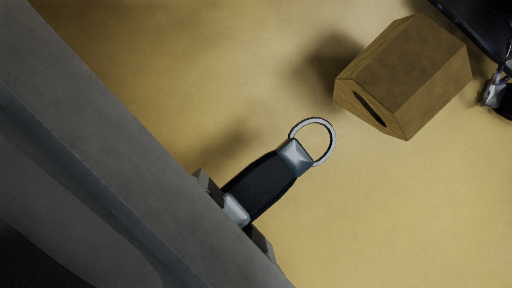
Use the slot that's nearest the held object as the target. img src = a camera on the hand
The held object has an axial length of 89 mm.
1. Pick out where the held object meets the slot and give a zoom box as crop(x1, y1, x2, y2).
crop(180, 10, 430, 260)
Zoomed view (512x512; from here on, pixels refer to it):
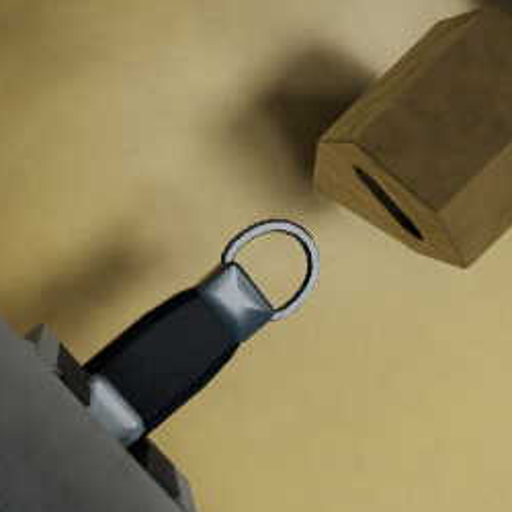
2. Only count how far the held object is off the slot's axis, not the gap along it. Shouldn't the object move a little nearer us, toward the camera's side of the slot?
No
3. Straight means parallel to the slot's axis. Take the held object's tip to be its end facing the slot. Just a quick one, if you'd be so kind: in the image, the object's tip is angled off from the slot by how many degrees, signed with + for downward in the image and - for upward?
+4°
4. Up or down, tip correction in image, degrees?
Up 4°
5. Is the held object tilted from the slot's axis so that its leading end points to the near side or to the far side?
far side
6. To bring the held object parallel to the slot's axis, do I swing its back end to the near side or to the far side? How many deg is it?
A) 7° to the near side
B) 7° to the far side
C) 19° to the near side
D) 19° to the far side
B
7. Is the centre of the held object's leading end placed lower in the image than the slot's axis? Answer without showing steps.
no
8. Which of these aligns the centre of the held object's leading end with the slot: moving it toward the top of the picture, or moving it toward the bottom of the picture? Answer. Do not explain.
down
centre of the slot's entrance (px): [388, 203]
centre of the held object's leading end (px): [311, 235]
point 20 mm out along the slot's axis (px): [319, 270]
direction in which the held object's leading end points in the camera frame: [0.77, -0.64, 0.05]
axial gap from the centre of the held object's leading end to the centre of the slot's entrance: 16.5 mm
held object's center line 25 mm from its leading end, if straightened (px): [226, 319]
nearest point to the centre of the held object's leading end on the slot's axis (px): [331, 258]
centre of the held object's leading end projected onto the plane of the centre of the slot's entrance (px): [368, 179]
